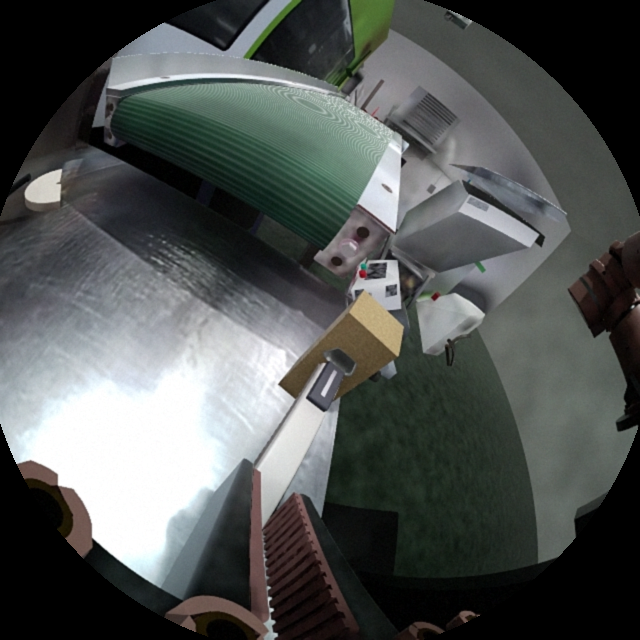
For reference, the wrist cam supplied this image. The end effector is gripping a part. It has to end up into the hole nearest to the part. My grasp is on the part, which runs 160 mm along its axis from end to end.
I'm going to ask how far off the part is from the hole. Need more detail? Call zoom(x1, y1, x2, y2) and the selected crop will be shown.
zoom(260, 330, 390, 460)
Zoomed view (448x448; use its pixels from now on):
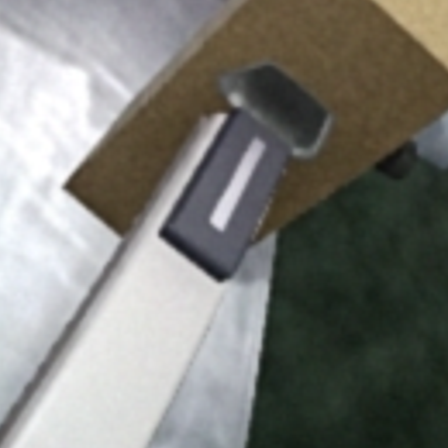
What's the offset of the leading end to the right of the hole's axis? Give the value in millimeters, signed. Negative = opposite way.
-2
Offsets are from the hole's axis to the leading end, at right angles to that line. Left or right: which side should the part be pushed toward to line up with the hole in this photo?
right
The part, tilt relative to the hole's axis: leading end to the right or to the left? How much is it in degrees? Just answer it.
left, 1°
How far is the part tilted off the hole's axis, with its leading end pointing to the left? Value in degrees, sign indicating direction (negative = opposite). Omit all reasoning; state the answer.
+1
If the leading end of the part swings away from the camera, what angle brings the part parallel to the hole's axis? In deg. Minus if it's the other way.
+1
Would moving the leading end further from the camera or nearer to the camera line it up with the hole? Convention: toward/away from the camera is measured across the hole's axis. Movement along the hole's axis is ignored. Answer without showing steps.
nearer
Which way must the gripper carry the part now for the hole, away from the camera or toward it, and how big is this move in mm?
Toward the camera, 5 mm.
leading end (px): (250, 137)
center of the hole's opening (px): (279, 108)
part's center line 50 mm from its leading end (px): (110, 388)
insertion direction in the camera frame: [0.38, -0.44, 0.81]
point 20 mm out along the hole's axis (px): (234, 188)
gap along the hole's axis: 4 mm
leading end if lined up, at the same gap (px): (271, 122)
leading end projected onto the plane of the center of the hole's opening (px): (259, 123)
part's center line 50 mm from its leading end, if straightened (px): (105, 381)
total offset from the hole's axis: 5 mm
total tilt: 2°
